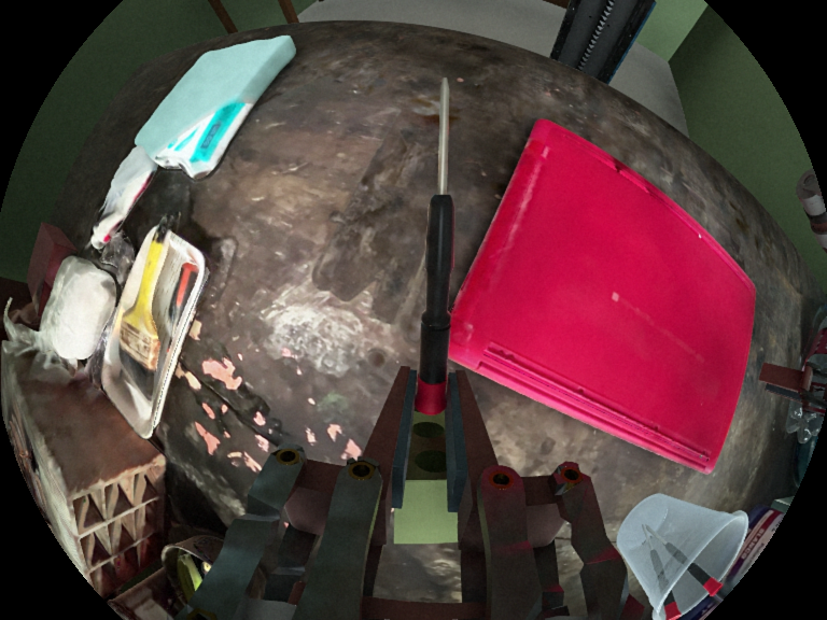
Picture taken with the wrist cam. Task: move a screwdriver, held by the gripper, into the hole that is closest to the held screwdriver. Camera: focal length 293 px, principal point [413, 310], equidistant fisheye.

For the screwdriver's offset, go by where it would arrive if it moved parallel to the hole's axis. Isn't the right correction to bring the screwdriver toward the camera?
No
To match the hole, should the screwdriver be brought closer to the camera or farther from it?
Farther
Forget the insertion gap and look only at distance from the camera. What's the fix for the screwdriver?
Move it away from the camera.
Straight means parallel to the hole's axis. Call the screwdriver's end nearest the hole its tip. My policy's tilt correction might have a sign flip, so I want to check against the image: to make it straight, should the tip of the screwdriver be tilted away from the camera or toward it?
The tip should be tilted toward the camera.
